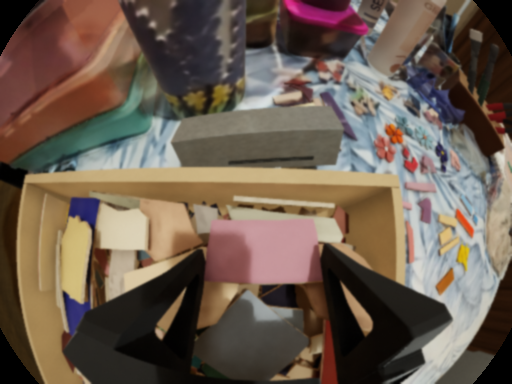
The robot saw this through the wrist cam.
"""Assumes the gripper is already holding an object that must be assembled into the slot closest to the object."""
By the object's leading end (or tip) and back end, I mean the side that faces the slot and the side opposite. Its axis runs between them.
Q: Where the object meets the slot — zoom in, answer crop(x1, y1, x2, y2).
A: crop(180, 130, 360, 310)
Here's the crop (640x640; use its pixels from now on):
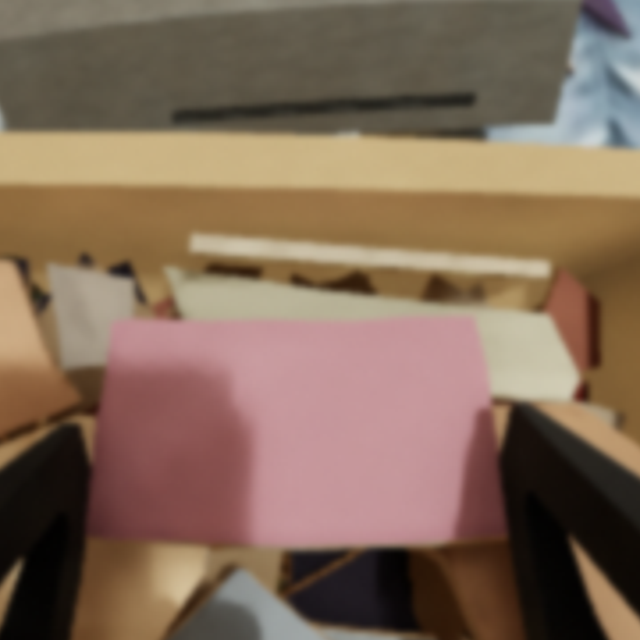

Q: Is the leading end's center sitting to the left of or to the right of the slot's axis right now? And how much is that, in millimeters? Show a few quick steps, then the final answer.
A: Leading end at (293,322), slot at (322,107)
Gap along the axis ≈ 52.7 mm
Pushed straight in, it lands at (291,124)
Its miss has a component of 31.8 px to the left
Scale that way ≈ 4.34 px/mm
Offset = 31.8 / 4.34 = 7.3 mm
Answer: left, 7.3 mm

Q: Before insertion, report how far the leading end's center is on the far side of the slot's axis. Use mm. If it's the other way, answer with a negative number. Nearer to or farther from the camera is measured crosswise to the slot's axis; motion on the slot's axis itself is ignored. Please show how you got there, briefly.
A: Leading end at (293,322), slot at (322,107)
Gap along the axis ≈ 52.7 mm
Pushed straight in, it lands at (291,124)
Its miss has a component of 16.6 px further from the camera
Scale that way ≈ 3.16 px/mm
Offset = 16.6 / 3.16 = 5.3 mm
Answer: 5.3

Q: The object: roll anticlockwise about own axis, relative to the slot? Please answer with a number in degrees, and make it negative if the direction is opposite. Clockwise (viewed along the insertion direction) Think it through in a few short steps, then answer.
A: Across its leading end, its midline runs from (114,322) to (472,317)
Matched to the slot, that would run from (117,328) to (474,311)
So it's rolled about 4° clockwise
Answer: -4

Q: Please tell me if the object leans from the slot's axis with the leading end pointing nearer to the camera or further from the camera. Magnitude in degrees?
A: nearer, 1 degree

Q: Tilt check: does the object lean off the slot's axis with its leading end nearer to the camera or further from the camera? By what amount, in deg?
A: nearer, 1 degree
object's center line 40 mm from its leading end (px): (294,534)
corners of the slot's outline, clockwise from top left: (169,112), (475,93), (474,106), (172,124)
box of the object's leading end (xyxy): [112, 312, 474, 327]
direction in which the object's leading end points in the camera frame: [0.01, -0.79, 0.61]
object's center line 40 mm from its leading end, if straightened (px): (293,533)
